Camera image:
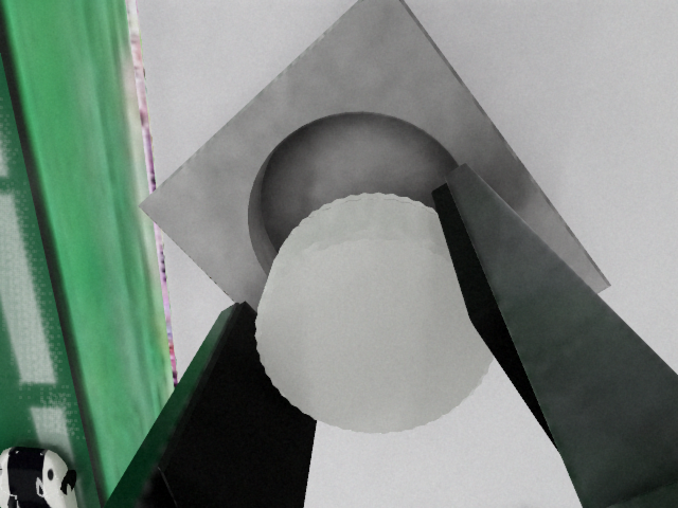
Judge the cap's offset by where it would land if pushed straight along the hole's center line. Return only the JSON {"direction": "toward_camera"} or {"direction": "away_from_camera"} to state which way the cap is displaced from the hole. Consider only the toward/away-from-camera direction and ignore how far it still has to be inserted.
{"direction": "away_from_camera"}
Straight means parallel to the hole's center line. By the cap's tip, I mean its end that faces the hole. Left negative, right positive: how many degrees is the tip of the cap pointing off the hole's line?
-2°
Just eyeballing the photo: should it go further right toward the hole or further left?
It should go further left.
